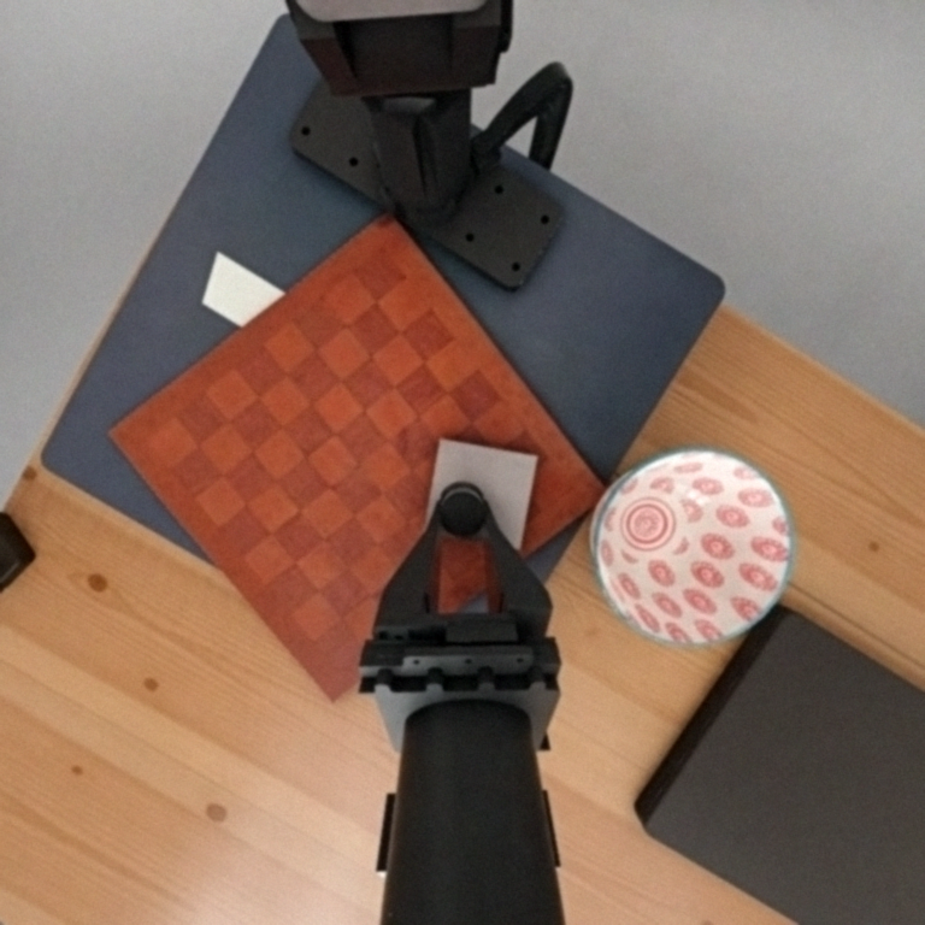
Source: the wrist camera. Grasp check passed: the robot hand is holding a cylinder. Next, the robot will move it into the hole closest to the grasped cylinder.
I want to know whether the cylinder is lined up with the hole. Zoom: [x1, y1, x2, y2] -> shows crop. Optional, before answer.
[410, 460, 540, 590]
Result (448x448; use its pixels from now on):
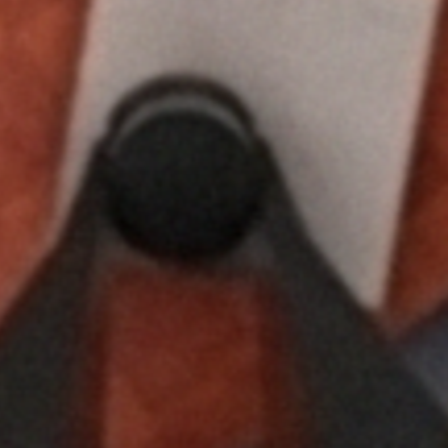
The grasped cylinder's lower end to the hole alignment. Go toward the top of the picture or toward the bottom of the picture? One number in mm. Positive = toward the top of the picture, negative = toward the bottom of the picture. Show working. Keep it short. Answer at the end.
Leading end at (182, 164), hole at (180, 153)
Gap along the axis ≈ 2.0 mm
Pushed straight in, it lands at (182, 162)
Its miss has a component of 9.1 px toward the bottom of the picture
Scale that way ≈ 4.77 px/mm
Offset = 9.1 / 4.77 = 1.9 mm
So: 1.9
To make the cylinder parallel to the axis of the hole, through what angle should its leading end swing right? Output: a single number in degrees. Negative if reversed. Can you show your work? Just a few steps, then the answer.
Leading end at (182, 164)
20 mm back along its center line: (182, 185)
If it were straight, that would be at (182, 185)
The difference has a component of 0.2 px left
At about 5.39 px/mm, that's 0.2 / 5.39 = 0.0 mm
Its rear end leans asin(0.0 / 20) = 0° that way
So: 0
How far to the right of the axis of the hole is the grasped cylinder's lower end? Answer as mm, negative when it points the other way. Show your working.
Leading end at (182, 164), hole at (180, 153)
Gap along the axis ≈ 2.0 mm
Pushed straight in, it lands at (182, 162)
Its miss has a component of 1.7 px right
Scale that way ≈ 4.8 px/mm
Offset = 1.7 / 4.8 = 0.4 mm
So: 0.4
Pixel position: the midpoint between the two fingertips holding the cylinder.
(186, 160)
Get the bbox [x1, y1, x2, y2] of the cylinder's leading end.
[112, 95, 251, 232]
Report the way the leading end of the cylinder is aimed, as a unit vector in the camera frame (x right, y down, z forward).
[0.00, -0.04, 1.00]
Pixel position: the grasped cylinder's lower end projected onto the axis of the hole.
(180, 155)
